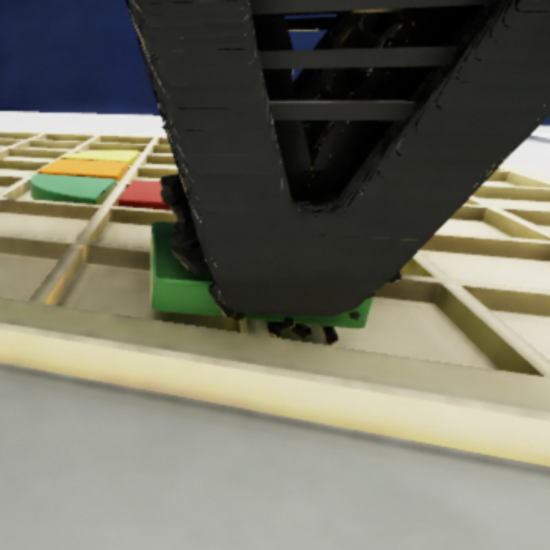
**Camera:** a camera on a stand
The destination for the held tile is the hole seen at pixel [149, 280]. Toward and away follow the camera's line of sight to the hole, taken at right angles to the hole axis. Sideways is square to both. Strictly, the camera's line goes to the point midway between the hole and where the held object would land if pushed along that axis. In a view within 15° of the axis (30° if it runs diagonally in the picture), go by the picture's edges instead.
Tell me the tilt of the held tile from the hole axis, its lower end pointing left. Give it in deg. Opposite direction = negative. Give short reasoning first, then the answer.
Lower end at (237, 280)
10 mm back along its center line: (248, 217)
If it were straight, that would be at (248, 216)
The difference has a component of 0.2 px left
At about 7.54 px/mm, that's 0.2 / 7.54 = 0.0 mm
Its top leans asin(0.0 / 10) = 0° that way
Final answer: 0
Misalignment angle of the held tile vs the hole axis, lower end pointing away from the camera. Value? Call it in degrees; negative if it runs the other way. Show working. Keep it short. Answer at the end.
If it were straight, the held tile would be seen about 69° from end-on
It's seen about 68° from end-on
Its top leans 69 - 68 = 1° closer to the camera, so its lower end points farther from the camera
Final answer: 1
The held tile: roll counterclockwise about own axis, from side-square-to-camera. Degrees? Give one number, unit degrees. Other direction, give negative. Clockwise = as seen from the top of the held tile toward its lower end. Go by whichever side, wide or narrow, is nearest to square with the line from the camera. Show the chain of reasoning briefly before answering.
Across its lower end, its midline runs from (150, 274) to (331, 287)
Square to the camera, that would run from (151, 267) to (335, 295)
So it's rolled about 12° counterclockwise
Final answer: 12
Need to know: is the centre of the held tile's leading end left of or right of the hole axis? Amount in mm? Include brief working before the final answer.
Lower end at (237, 280), hole at (149, 280)
Gap along the axis ≈ 1.4 mm
Pushed straight in, it lands at (236, 288)
Its miss has a component of 87.0 px right
Scale that way ≈ 6.75 px/mm
Offset = 87.0 / 6.75 = 12.9 mm
Final answer: right, 12.9 mm
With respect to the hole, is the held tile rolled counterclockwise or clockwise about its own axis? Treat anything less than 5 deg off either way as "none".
counterclockwise
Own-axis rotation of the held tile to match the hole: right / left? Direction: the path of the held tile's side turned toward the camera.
left
